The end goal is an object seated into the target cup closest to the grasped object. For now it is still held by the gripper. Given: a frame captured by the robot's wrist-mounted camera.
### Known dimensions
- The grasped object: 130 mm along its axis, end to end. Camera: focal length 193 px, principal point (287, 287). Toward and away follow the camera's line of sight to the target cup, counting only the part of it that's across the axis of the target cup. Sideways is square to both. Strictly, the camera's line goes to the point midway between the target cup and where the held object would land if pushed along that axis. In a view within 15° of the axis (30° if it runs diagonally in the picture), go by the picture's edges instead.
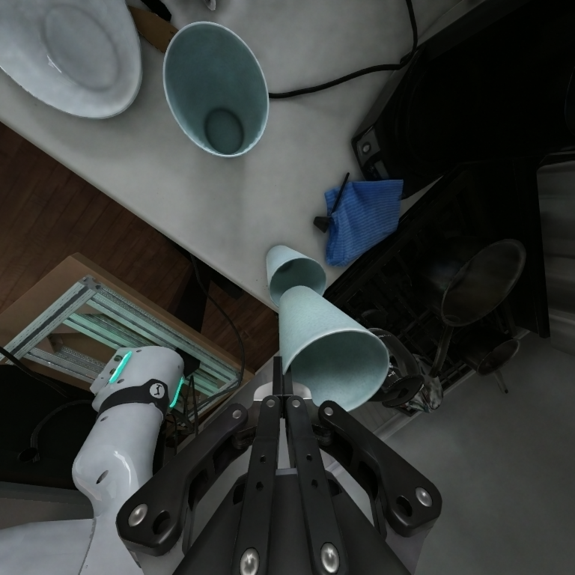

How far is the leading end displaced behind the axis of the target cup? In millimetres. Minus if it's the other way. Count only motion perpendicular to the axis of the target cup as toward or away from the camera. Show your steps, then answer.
Leading end at (298, 303), target cup at (298, 286)
Gap along the axis ≈ 21.1 mm
Pushed straight in, it lands at (294, 296)
Its miss has a component of 5.8 px away from the viewer
Scale that way ≈ 0.57 px/mm
Offset = 5.8 / 0.57 = 10.2 mm
=> 10.2
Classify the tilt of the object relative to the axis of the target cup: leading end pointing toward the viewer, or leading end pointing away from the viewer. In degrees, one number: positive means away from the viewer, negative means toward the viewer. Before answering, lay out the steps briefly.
If it were straight, the object would be seen about 36° from end-on
It's seen about 30° from end-on
Its tail end leans 36 - 30 = 6° toward the viewer, so its leading end points away from the viewer
=> 6
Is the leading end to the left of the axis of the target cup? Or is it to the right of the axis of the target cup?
left
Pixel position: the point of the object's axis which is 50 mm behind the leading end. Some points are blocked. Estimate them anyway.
(308, 323)
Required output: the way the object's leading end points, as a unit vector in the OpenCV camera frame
[-0.18, -0.37, 0.91]
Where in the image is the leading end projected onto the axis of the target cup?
(303, 293)
